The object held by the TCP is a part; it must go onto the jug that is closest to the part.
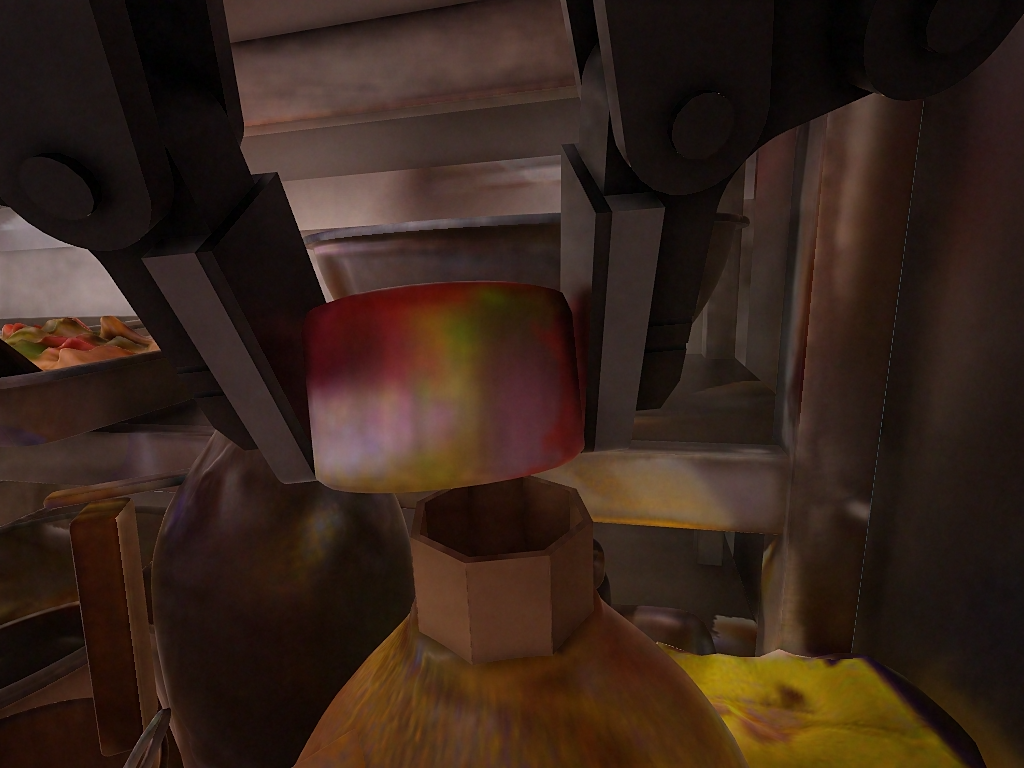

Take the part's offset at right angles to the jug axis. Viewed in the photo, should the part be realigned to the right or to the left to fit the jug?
Right

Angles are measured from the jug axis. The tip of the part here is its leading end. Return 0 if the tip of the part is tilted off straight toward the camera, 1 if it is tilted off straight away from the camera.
0

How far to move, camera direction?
10 mm away from the camera.
